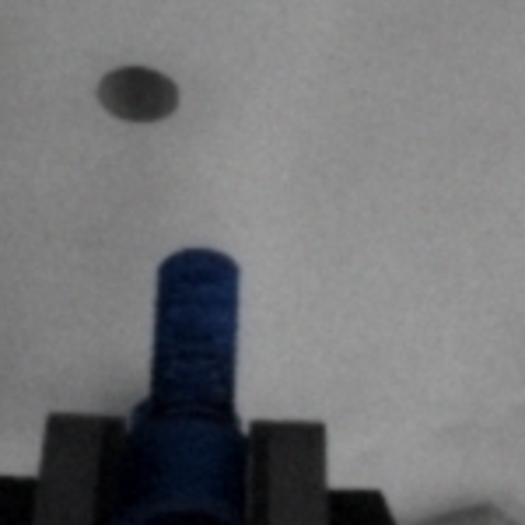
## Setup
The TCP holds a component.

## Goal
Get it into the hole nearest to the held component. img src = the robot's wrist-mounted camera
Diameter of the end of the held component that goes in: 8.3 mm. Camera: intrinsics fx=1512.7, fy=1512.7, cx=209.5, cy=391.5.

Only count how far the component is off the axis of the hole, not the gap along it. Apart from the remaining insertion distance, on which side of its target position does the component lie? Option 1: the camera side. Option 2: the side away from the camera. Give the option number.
1
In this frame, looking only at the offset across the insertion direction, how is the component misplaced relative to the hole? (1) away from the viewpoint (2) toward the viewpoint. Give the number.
2
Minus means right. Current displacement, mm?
-7.8 mm
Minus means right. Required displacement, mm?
7.8 mm
